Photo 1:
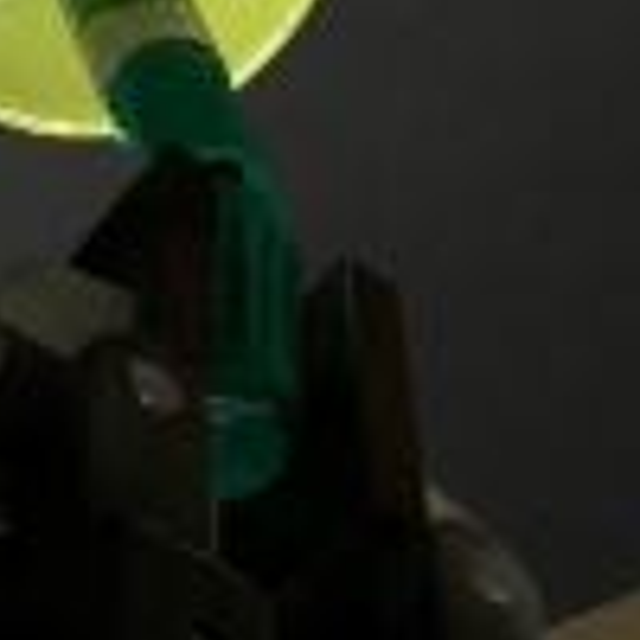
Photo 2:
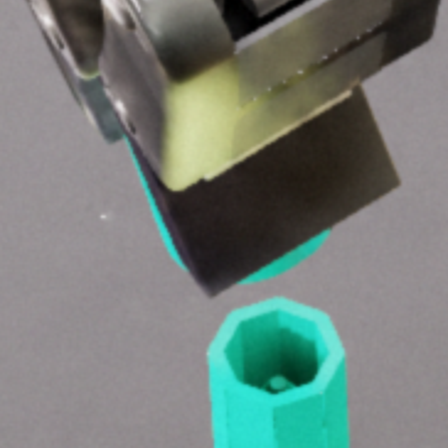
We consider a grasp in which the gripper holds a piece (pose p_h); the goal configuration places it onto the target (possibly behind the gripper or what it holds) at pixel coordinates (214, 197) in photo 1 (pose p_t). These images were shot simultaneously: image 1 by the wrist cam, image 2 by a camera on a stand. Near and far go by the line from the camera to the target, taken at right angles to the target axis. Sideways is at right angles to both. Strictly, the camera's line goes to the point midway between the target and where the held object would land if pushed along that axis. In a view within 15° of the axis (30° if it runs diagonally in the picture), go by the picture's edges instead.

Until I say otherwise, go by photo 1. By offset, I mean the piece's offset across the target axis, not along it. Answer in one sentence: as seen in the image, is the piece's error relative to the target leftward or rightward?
Its error is leftward.
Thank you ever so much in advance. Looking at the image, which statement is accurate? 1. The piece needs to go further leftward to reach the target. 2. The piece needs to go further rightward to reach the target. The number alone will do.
2
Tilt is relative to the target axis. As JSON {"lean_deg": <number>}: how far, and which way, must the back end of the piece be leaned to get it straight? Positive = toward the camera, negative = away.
{"lean_deg": 1.7}
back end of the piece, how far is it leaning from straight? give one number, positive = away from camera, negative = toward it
+1.7°
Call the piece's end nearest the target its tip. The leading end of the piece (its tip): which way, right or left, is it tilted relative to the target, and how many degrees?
Right, 11.9°
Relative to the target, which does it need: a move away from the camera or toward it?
away
